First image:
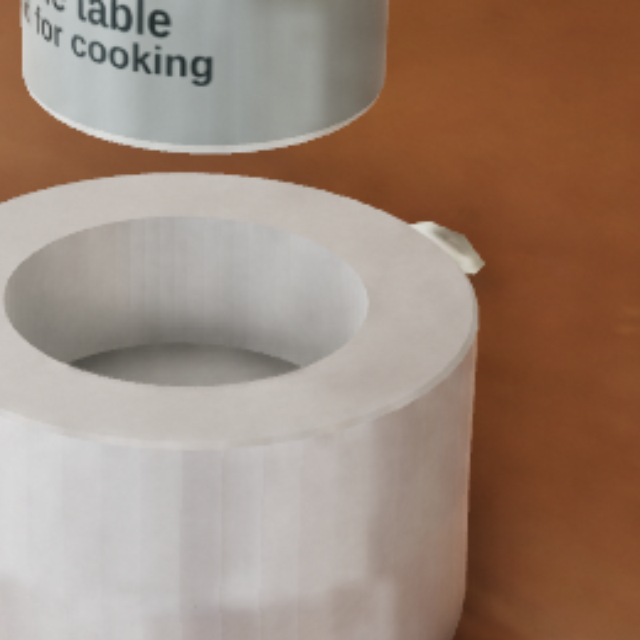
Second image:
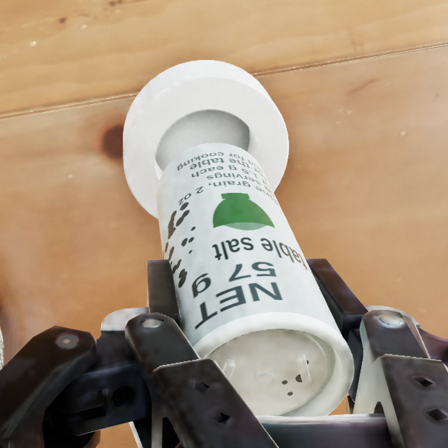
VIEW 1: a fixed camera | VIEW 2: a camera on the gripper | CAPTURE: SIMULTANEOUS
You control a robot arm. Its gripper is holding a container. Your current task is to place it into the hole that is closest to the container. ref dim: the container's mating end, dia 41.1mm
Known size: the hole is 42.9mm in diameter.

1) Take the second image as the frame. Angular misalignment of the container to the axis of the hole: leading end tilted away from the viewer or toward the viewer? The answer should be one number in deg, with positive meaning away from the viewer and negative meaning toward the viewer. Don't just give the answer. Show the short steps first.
If it were straight, the container would be seen about 29° from end-on
It's seen about 29° from end-on
Its back end leans 29 - 29 = 0°
Answer: 0
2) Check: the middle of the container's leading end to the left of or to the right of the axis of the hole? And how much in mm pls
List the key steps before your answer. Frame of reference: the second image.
Leading end at [210, 193], hole at [206, 160]
Gap along the axis ≈ 28.3 mm
Pushed straight in, it lands at [201, 161]
Its miss has a component of 4.9 px to the left
Scale that way ≈ 2.44 px/mm
Offset = 4.9 / 2.44 = 2.0 mm
Answer: 2.0 mm left
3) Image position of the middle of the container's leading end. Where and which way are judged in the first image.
[203, 81]
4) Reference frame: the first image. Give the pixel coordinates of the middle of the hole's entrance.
[185, 297]
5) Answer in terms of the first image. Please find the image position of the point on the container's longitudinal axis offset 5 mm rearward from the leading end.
[204, 40]
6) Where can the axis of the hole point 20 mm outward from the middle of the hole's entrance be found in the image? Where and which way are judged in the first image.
[187, 143]
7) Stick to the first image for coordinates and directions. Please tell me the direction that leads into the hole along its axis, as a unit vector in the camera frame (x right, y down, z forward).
[0.01, 0.88, 0.48]
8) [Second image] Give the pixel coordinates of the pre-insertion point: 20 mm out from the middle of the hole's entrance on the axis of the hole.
[213, 182]
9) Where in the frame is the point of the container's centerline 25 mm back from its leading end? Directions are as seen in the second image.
[220, 228]
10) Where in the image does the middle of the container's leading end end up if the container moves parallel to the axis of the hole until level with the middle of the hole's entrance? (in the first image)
[200, 301]
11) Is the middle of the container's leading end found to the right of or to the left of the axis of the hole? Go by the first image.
Right
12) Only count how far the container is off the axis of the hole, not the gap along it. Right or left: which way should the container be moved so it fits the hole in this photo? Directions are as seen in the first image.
left
